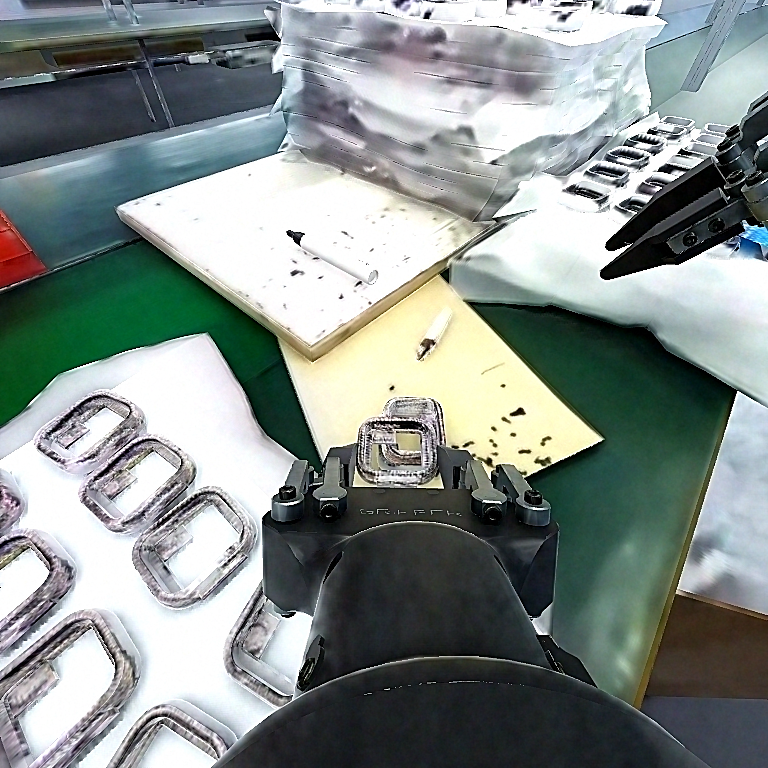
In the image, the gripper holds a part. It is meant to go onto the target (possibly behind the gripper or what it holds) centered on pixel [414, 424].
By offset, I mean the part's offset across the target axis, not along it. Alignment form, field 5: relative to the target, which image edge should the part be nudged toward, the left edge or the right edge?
Right edge

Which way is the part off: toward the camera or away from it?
Toward the camera, 24.8 mm.

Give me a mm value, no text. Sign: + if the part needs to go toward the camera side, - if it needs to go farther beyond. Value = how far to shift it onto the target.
-24.8
